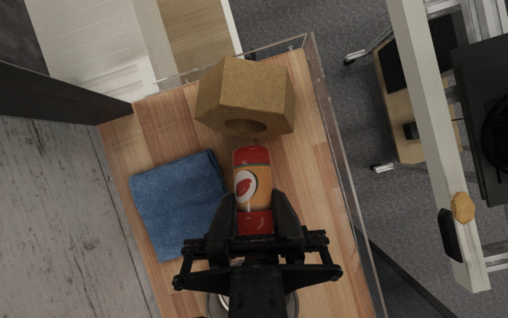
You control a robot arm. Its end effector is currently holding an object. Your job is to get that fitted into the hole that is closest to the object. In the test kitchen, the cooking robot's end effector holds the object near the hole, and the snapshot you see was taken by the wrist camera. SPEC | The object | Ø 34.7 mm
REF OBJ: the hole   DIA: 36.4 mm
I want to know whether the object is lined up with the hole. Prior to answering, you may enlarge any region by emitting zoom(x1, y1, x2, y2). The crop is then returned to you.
zoom(170, 80, 360, 270)
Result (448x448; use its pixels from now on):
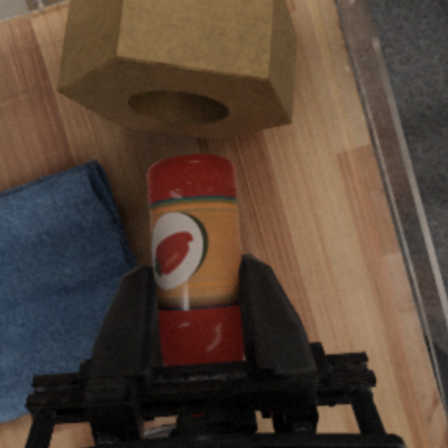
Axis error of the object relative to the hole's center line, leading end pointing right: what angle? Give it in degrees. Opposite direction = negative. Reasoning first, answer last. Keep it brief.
Leading end at [190, 162]
50 mm back along its center line: [199, 295]
If it were straight, that would be at [178, 294]
The difference has a component of 21.2 px right
At about 2.71 px/mm, that's 21.2 / 2.71 = 7.8 mm
Its rear end leans asin(7.8 / 50) = 9° that way, so its leading end points left
So: -9
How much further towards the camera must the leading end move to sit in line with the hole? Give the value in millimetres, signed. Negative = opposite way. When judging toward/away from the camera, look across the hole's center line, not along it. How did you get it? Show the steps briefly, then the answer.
Leading end at [190, 162], hole at [178, 109]
Gap along the axis ≈ 16.4 mm
Pushed straight in, it lands at [194, 121]
Its miss has a component of 11.3 px away from the camera
Scale that way ≈ 0.79 px/mm
Offset = 11.3 / 0.79 = 14.3 mm
So: 14.3
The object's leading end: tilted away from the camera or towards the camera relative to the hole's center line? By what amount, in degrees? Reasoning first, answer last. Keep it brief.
If it were straight, the object would be seen about 79° from end-on
It's seen about 77° from end-on
Its rear end leans 79 - 77 = 2° towards the camera, so its leading end points away from the camera
So: Away, 2 degrees
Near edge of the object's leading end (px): [192, 152]
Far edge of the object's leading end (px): [189, 171]
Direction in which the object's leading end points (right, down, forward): [-0.07, -0.98, 0.18]
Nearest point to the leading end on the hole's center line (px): [174, 153]
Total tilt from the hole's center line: 9 degrees
